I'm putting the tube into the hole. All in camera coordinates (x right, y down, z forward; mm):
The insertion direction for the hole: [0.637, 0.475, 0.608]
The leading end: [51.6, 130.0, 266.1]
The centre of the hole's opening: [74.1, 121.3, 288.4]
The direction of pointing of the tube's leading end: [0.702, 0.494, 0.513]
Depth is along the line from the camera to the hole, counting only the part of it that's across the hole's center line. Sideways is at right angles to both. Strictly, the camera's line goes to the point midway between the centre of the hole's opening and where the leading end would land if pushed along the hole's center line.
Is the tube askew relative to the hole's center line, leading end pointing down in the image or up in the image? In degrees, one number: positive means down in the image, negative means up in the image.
1

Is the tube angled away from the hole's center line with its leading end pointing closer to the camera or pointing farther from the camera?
Closer

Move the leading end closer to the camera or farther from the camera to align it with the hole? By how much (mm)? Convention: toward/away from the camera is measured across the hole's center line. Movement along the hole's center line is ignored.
0.8 mm farther

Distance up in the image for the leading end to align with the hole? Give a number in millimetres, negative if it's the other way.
22.7
